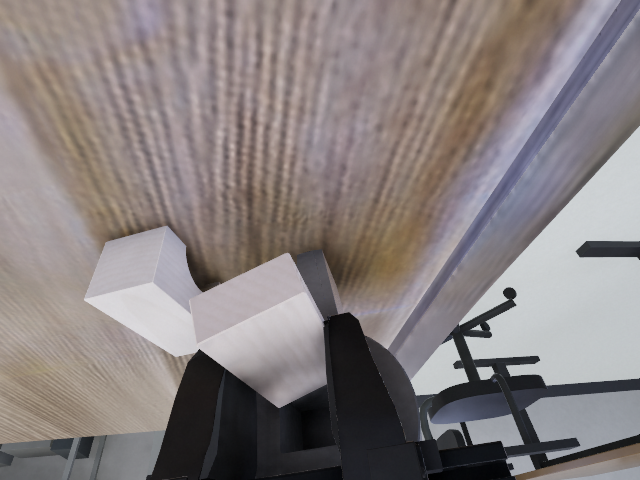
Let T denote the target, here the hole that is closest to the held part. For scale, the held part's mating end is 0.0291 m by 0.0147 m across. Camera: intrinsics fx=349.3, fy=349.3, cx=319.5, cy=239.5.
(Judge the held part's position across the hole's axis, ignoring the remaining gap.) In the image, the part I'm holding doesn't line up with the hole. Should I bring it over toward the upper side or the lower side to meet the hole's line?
lower

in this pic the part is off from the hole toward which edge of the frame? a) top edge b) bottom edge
a

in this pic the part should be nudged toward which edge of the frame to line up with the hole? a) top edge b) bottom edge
b

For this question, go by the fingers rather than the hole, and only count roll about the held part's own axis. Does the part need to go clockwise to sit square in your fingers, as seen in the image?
Yes

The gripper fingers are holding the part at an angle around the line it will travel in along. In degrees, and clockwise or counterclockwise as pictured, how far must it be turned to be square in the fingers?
16 degrees, clockwise

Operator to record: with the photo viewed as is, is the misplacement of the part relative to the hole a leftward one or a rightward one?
Leftward

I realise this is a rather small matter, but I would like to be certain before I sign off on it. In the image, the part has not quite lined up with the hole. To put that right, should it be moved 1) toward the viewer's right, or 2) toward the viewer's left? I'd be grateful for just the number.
1

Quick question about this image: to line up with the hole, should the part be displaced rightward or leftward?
It should be displaced rightward.

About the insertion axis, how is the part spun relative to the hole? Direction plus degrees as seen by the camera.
CCW 16°

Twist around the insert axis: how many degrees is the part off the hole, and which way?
16°, counterclockwise

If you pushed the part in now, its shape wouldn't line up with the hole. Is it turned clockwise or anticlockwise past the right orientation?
It's turned anticlockwise past it.
